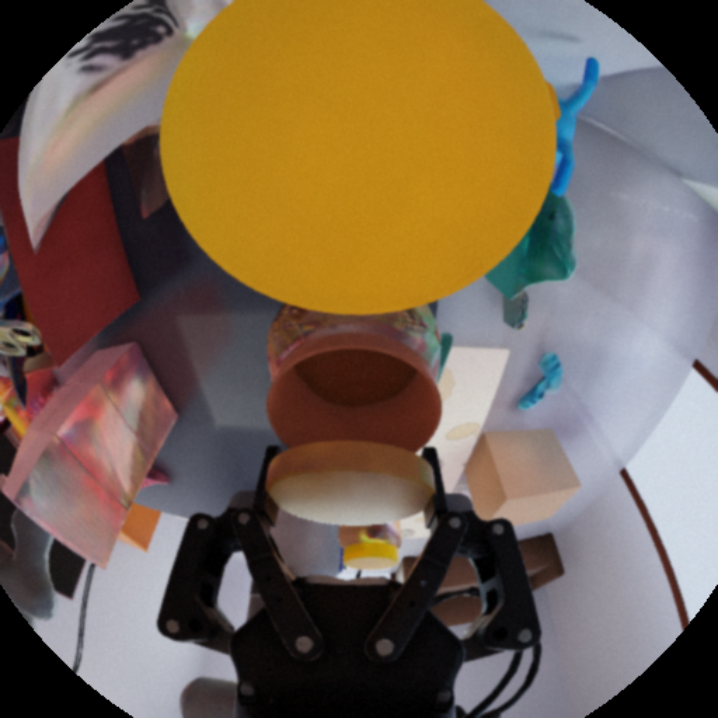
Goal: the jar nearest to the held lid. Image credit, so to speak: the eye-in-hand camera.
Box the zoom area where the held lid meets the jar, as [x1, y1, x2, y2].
[180, 260, 480, 560]
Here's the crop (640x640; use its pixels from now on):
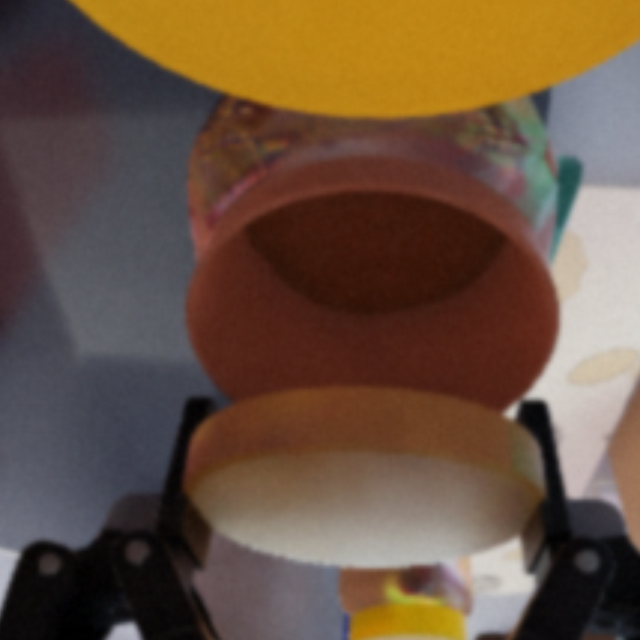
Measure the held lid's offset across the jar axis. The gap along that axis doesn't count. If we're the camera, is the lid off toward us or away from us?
away from us
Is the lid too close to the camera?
No.
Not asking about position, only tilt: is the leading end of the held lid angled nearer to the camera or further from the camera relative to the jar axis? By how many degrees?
Nearer, 8°
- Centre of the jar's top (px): (371, 344)
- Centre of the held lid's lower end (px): (365, 476)
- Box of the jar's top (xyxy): [184, 181, 559, 449]
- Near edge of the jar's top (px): (377, 181)
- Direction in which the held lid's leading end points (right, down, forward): [0.01, -0.67, 0.74]
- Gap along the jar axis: 9 mm
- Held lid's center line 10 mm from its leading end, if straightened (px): (363, 514)
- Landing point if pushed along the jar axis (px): (366, 443)
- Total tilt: 8°
